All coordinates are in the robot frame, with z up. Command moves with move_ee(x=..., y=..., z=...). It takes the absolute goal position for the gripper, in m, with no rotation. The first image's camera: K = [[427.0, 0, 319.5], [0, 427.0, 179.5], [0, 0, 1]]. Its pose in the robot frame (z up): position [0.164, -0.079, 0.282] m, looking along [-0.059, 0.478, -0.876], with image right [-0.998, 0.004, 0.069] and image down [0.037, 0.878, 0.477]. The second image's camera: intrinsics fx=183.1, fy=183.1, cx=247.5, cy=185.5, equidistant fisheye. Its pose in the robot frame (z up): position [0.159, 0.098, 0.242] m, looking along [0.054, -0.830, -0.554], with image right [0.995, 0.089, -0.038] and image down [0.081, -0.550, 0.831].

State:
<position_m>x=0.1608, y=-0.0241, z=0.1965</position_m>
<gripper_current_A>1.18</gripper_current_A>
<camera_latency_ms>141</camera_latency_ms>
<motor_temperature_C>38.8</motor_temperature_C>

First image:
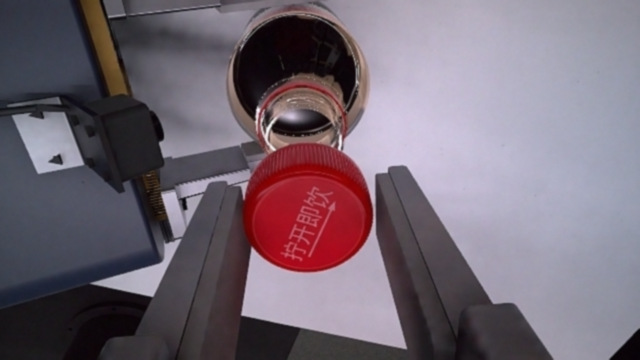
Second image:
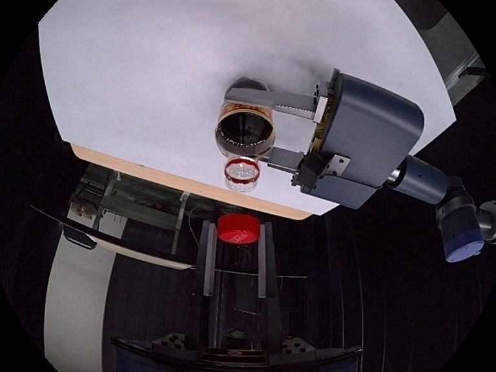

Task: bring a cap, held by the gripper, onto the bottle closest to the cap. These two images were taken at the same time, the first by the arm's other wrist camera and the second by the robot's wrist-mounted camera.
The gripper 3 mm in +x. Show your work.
Now at x=0.1608, y=-0.0241, z=0.1965
Move by x=0.0030, y=0.0000, z=0.0000
x: 0.1608 + 0.0030 = 0.1638
y: -0.0241 + 0.0000 = -0.0241
z: 0.1965 + 0.0000 = 0.1965
Answer: move_ee(x=0.1638, y=-0.0241, z=0.1965)
